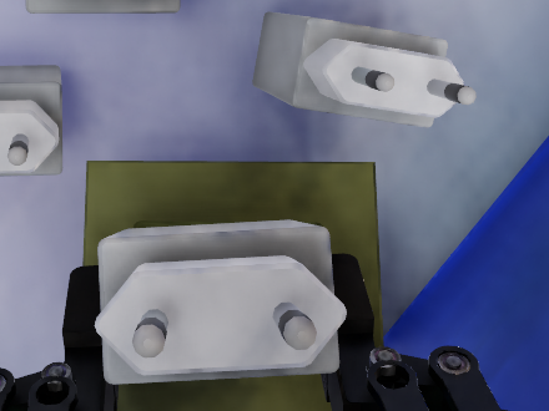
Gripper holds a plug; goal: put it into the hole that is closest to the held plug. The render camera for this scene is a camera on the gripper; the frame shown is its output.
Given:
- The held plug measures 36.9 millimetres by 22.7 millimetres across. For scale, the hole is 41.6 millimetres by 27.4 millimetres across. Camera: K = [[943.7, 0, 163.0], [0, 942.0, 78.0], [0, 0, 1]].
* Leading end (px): (211,279)
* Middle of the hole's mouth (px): (228,285)
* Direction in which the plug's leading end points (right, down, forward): [0.03, 0.13, 0.99]
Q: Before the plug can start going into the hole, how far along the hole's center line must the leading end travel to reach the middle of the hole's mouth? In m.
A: Hard to tell from nearly end-on: roughly 0.0000 to 0.0120 m. A look from the side would settle it.
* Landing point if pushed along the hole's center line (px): (211,281)
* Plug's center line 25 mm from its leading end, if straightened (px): (211,269)
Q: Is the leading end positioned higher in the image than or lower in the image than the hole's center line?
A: Higher
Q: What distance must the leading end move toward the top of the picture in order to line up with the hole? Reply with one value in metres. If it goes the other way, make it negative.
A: -0.0009
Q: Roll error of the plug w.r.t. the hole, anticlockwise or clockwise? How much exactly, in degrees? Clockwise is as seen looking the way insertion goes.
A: 4° anticlockwise
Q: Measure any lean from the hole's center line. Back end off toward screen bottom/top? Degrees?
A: Toward screen bottom, 9°
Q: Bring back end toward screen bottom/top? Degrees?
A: Toward screen top, 9°
